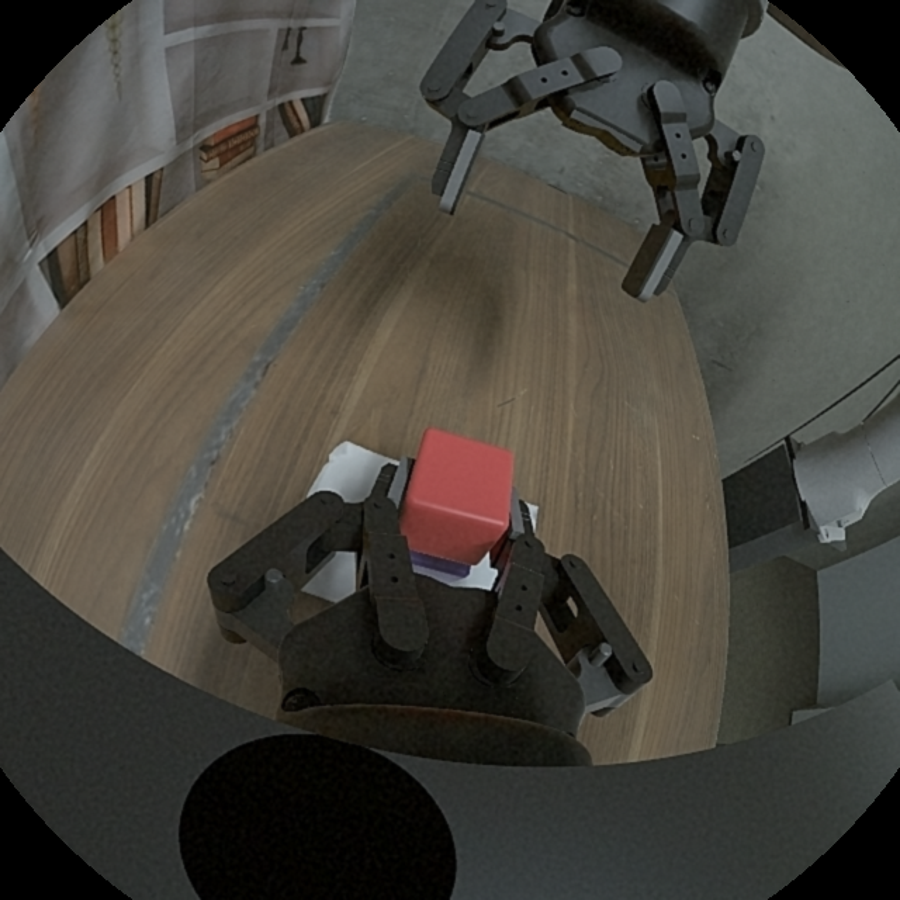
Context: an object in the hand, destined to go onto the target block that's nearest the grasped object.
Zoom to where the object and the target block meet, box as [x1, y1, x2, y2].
[350, 450, 530, 630]
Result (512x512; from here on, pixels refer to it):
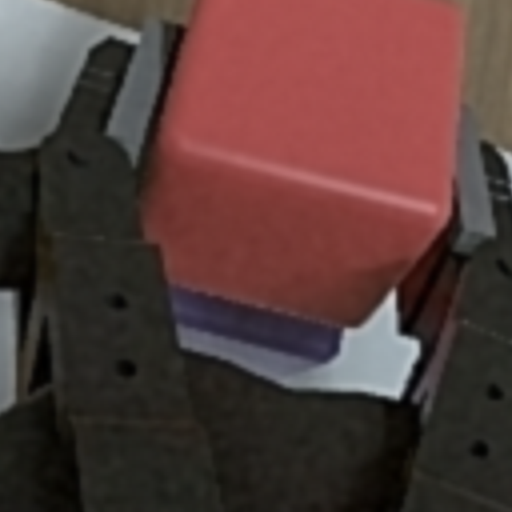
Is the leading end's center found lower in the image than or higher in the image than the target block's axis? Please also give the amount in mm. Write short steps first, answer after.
Leading end at (263,202), target block at (258,230)
Gap along the axis ≈ 14.5 mm
Pushed straight on, it lands at (243,224)
Its miss has a component of 4.5 px up in the image
Scale that way ≈ 5.14 px/mm
Offset = 4.5 / 5.14 = 0.9 mm
Answer: Higher, 0.9 mm
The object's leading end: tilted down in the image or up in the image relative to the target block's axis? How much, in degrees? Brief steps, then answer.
Leading end at (263,202)
30 mm back along its center line: (307,108)
If it were straight, that would be at (315,147)
The difference has a component of 39.0 px up in the image
At about 6.21 px/mm, that's 39.0 / 6.21 = 6.3 mm
Its rear end leans asin(6.3 / 30) = 12° that way, so its leading end points down in the image
Answer: Down, 12°
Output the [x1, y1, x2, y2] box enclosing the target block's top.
[127, 102, 377, 360]
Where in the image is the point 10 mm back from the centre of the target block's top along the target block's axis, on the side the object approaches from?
(273,215)
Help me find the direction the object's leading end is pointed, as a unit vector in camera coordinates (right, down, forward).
[-0.24, 0.62, 0.74]
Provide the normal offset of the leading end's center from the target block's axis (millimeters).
3.1 mm
